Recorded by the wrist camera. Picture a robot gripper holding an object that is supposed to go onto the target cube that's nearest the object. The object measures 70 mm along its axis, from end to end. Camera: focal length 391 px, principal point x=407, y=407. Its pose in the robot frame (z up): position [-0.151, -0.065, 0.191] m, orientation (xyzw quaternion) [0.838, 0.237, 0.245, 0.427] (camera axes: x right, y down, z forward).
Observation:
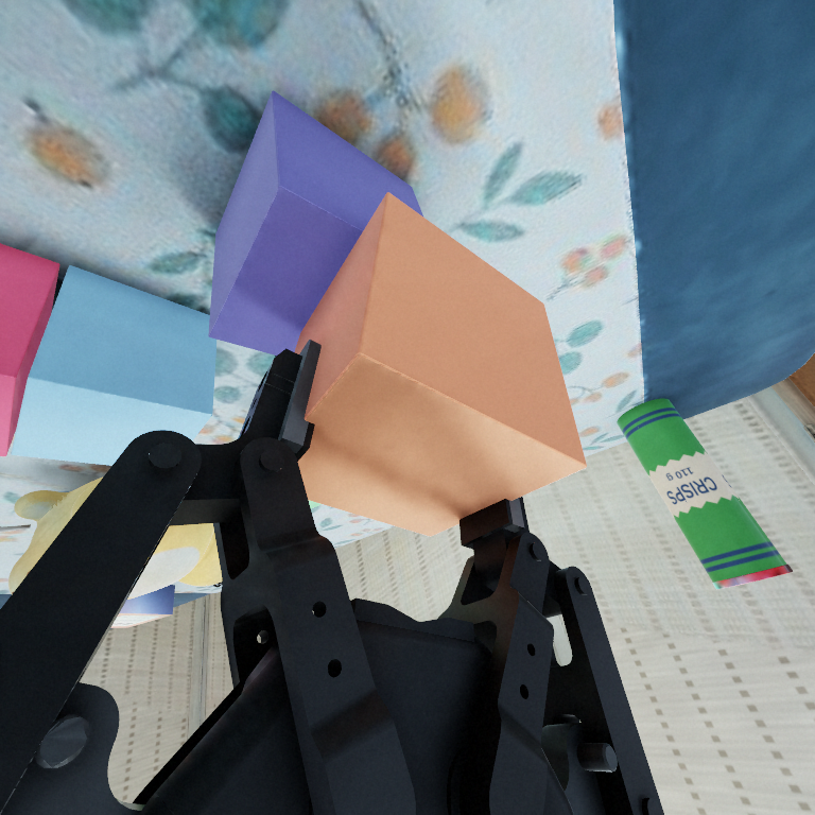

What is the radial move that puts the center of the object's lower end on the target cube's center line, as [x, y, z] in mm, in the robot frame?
[-26.5, -20.0, 0.0]
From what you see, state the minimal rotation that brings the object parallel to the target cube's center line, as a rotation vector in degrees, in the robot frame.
[-4, 15, 0]
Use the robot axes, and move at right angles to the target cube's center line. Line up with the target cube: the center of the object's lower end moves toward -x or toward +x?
-x
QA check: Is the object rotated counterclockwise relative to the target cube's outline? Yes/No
Yes
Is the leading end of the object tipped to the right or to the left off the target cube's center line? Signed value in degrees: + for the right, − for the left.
14
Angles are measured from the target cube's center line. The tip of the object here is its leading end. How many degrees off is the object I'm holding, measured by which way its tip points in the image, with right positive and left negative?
14°
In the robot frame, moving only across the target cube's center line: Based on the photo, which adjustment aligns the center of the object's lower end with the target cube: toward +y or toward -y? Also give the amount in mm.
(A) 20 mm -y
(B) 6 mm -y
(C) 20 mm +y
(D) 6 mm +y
A
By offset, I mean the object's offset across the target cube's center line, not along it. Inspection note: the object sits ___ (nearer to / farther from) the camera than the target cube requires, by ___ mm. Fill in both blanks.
Farther from, 4 mm
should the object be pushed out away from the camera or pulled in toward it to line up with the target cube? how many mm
pulled in toward the camera, 4 mm
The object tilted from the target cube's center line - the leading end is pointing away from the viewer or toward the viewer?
Away
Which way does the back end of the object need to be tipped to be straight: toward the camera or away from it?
The back end needs to be tipped away from the camera.
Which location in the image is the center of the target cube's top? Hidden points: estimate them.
x=328, y=308
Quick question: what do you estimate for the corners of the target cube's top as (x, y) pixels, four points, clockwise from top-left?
x=280, y=184, x=449, y=278, x=356, y=378, x=207, y=337
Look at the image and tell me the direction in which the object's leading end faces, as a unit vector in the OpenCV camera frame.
[0.05, -0.79, 0.61]
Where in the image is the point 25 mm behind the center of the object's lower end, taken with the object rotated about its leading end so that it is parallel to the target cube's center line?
x=430, y=367
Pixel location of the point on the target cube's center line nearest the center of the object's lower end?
x=332, y=330
